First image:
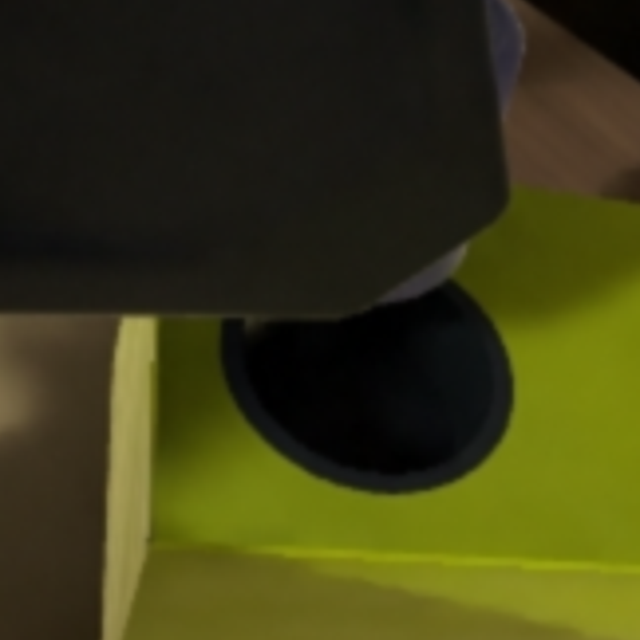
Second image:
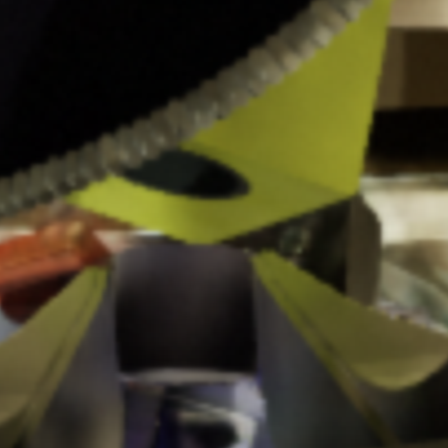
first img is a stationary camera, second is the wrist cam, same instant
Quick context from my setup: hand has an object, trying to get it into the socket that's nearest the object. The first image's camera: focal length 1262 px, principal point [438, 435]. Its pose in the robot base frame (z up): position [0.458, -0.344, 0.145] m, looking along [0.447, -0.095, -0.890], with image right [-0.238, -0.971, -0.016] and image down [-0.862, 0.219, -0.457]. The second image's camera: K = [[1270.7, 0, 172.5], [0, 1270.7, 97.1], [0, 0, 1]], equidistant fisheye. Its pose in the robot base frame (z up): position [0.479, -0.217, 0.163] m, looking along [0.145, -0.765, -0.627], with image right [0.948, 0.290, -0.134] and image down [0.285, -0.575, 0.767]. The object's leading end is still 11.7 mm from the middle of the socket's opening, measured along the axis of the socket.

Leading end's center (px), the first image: [331, 211]
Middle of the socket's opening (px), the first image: [371, 360]
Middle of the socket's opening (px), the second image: [168, 171]
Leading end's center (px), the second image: [186, 258]
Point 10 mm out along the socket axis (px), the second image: [150, 244]
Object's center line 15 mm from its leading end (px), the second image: [184, 378]
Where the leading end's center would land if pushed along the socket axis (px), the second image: [207, 170]
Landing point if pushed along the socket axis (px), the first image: [291, 316]
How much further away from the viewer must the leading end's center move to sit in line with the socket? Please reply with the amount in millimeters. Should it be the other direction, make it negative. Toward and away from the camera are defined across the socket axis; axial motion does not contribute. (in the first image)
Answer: -0.7
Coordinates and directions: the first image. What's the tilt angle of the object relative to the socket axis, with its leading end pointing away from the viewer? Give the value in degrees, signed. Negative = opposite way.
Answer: -9
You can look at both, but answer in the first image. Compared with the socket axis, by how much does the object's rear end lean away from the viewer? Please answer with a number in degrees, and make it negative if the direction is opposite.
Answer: 9
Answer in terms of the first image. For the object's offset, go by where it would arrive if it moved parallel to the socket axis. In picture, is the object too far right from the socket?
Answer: No
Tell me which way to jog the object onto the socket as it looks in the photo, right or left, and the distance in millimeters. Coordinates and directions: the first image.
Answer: Right, 6.5 millimeters
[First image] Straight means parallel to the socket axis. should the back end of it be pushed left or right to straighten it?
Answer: right
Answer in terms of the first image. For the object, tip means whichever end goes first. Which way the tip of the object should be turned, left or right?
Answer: It should be turned to the left.
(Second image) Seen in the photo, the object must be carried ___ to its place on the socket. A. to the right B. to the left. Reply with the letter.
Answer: B
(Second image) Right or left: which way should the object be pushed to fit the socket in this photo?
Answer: It should be pushed to the left.
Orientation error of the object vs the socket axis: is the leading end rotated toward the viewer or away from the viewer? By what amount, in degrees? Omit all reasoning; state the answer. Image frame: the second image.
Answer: 0 degrees
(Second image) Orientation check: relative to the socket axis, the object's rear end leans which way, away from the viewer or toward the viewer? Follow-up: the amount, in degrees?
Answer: 0 degrees
